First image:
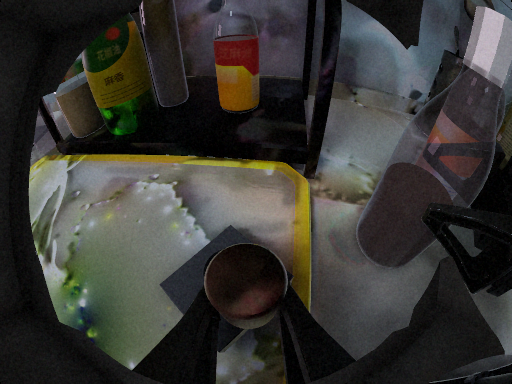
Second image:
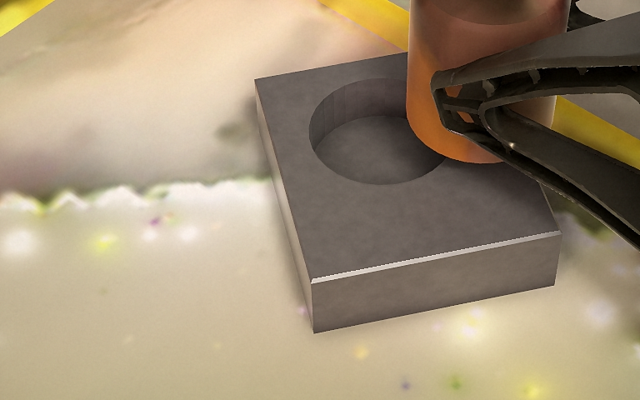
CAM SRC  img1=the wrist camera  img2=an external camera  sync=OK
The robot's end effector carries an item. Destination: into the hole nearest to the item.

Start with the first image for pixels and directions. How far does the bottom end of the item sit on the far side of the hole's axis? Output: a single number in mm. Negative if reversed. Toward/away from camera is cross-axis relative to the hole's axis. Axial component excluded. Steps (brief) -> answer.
The first image: leading end at (248, 299), hole at (230, 272)
The second image: leading end at (479, 109), hole at (381, 129)
Let g be the gap along the axis, d the offset away from the first image's camera, and s the offset to the right in the first image
s ≈ 5.5 mm
In the first image it looks -17.9 mm out along the axis: 0.36 g + 0.93 d - 0.05 s = -17.9
In the second image it looks 4.7 mm out along the axis: 0.69 g + 0.19 d + 0.7 s = 4.7
Solving: g = 7.2 mm, d = -21.7 mm
=> -21.7
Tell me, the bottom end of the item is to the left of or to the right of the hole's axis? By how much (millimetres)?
Right, 5.5 mm
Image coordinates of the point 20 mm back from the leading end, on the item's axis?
(247, 290)
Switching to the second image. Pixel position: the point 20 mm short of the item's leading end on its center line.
(485, 45)
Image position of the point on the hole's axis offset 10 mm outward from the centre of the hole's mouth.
(382, 99)
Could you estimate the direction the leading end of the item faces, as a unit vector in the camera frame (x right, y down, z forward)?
[0.02, 0.66, 0.75]
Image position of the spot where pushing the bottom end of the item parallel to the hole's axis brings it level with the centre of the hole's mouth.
(477, 131)
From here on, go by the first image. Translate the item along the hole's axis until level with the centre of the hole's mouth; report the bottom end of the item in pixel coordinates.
(248, 302)
